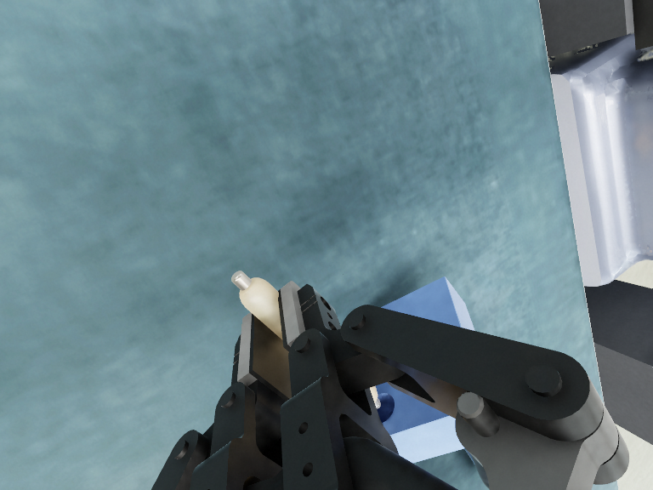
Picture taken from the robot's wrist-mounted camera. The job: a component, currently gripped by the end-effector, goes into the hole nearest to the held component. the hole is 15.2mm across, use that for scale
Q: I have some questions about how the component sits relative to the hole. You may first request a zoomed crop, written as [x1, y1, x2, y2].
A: [330, 350, 430, 450]
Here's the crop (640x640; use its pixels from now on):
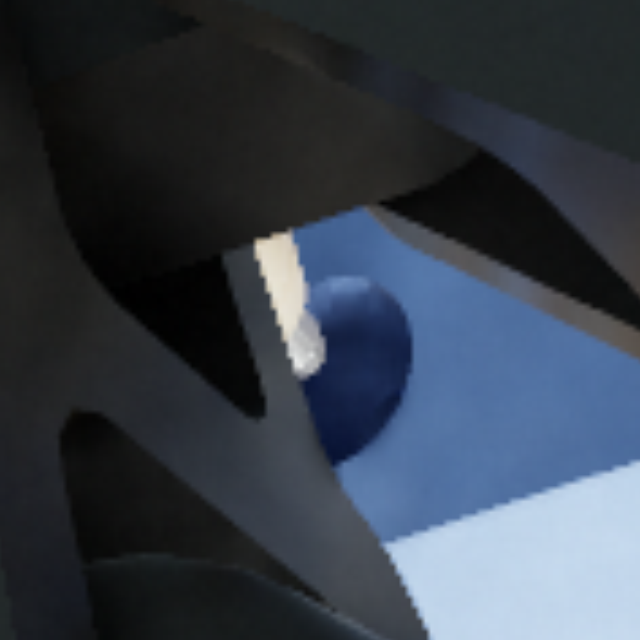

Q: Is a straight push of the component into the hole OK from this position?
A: Yes. It's lined up and straight, so slide it straight in.

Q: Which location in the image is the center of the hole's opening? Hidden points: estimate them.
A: (326, 371)

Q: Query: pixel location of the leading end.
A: (308, 357)
